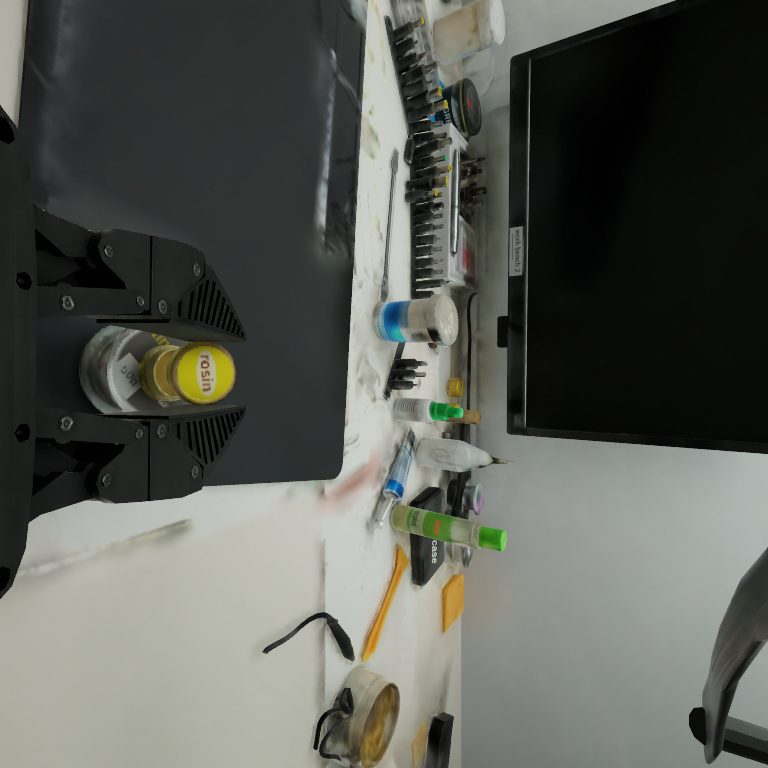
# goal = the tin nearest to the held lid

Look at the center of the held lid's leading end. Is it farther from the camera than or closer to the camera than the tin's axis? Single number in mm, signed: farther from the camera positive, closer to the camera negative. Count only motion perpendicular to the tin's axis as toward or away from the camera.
-6

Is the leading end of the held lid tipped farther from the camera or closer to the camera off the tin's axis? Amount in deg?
farther, 18.5°

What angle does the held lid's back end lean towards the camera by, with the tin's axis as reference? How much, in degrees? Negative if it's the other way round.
18.5
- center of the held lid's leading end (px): (200, 373)
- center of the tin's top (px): (178, 373)
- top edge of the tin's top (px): (178, 347)
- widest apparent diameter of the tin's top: 51 px
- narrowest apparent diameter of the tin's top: 47 px
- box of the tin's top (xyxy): [153, 347, 201, 399]
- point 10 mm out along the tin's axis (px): (190, 373)
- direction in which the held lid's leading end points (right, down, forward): [-0.64, -0.01, 0.77]
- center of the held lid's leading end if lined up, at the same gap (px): (211, 373)
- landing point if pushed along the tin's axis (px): (167, 372)
